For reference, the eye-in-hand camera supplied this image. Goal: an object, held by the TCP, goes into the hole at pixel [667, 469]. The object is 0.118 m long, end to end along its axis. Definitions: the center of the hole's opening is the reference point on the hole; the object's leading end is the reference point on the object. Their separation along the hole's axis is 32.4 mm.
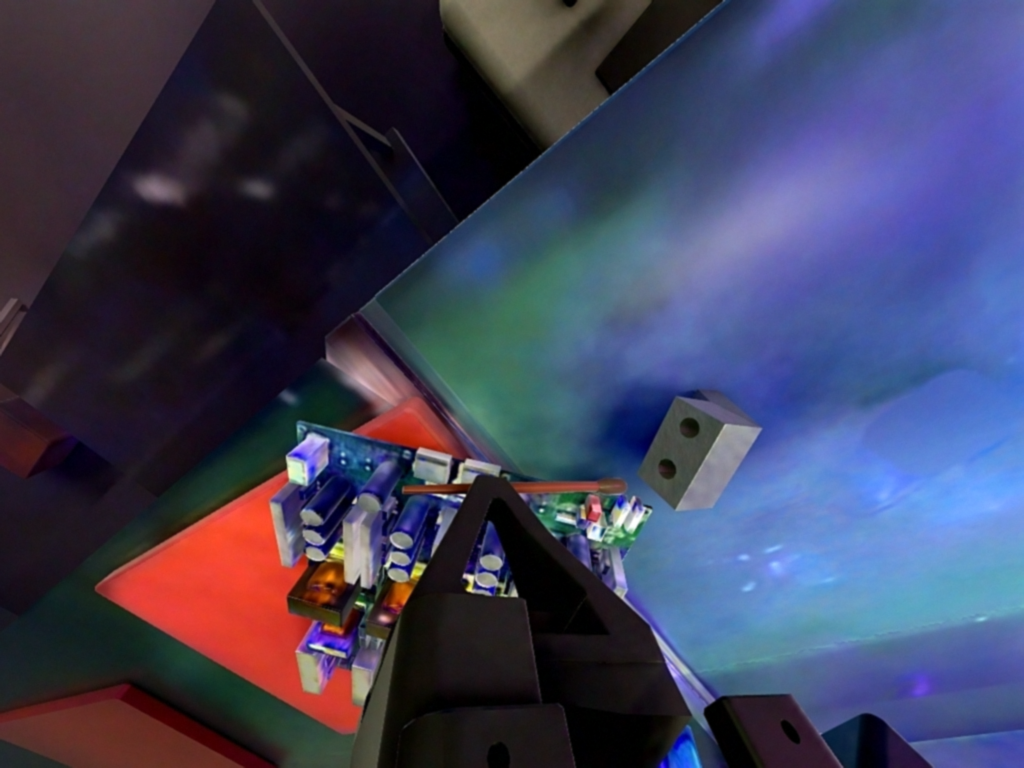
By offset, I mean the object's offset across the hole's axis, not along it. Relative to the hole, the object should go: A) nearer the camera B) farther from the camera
A
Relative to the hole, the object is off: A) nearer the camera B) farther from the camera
B
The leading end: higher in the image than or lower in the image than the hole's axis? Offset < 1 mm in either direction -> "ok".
Lower
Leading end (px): x=623, y=486
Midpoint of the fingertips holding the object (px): x=489, y=482
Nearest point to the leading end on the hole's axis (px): x=627, y=468
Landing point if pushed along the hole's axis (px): x=663, y=485
